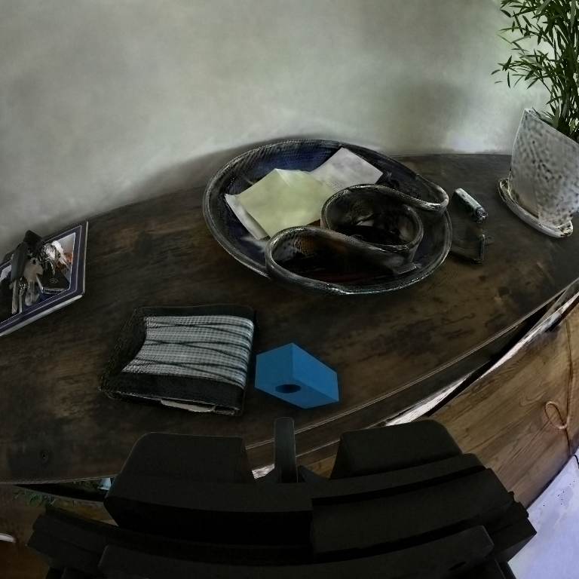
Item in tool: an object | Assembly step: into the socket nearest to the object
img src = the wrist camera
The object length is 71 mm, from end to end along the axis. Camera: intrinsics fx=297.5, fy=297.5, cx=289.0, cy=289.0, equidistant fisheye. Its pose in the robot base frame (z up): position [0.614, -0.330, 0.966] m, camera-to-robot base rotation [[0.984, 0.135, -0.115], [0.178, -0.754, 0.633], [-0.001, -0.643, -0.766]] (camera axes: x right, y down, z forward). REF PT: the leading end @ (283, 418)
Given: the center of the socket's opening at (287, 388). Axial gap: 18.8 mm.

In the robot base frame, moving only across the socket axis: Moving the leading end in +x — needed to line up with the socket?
yes
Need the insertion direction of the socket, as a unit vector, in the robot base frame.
[-0.18, 0.98, 0.00]
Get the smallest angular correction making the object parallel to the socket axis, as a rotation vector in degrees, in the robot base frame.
[5, 1, -2]
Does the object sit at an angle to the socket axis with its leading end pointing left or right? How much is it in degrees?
left, 2 deg
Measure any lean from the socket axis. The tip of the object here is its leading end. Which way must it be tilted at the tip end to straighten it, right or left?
right
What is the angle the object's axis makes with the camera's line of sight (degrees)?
70 deg
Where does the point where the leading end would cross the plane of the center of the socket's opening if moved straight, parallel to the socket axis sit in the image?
(283, 389)
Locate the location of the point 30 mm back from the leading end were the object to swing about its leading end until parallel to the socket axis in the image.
(283, 469)
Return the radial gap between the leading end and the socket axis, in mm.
2.4 mm
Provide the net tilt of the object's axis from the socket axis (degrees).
5 deg
